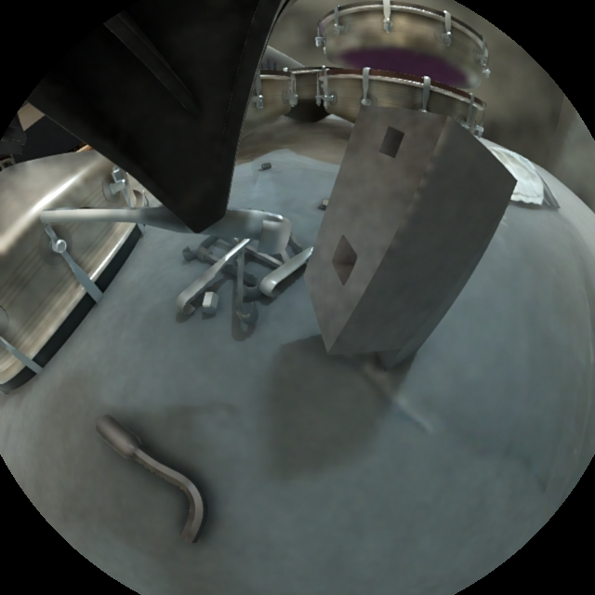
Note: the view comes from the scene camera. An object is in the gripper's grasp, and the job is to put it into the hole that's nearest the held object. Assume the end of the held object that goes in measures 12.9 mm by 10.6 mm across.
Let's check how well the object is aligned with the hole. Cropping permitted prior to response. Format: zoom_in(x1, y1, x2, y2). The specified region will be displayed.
zoom_in(130, 80, 420, 370)
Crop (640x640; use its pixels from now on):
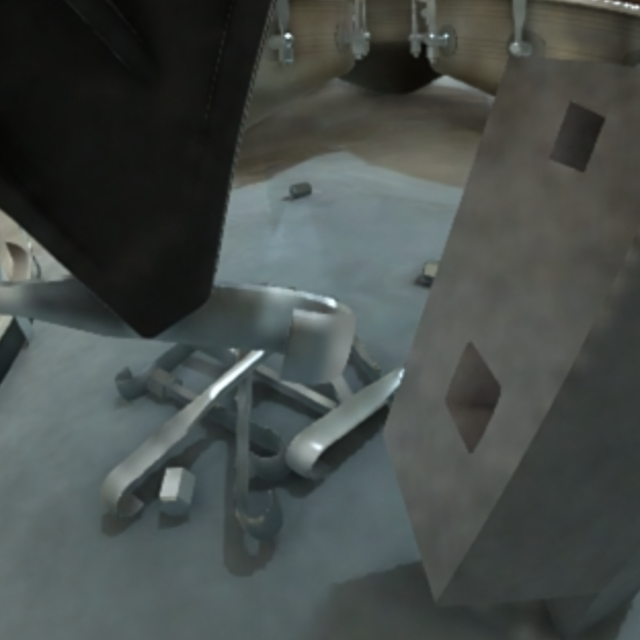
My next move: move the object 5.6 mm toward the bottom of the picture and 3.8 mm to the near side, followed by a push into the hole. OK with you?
Not yet. Tilt the object's back end 3° toward the bottom of the picture, pivoting on its leading end. Roll it 9° clockwise, as seen from its back end. Then make that move, and guide it straight in.
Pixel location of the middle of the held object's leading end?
[348, 344]
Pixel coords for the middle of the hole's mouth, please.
[470, 396]
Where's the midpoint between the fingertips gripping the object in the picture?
[184, 304]
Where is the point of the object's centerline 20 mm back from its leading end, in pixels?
[213, 324]
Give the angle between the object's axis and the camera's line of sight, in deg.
76
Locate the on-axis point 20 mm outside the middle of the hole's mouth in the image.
[345, 382]
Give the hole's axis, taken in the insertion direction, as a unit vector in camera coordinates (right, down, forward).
[0.95, 0.04, 0.30]
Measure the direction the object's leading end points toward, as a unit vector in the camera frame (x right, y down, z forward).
[0.94, 0.09, 0.32]
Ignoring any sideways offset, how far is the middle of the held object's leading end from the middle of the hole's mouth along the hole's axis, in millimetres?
19.1 mm
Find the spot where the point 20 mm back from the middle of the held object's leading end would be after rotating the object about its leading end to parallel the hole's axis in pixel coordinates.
[212, 331]
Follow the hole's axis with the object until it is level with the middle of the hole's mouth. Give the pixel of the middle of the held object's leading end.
[464, 359]
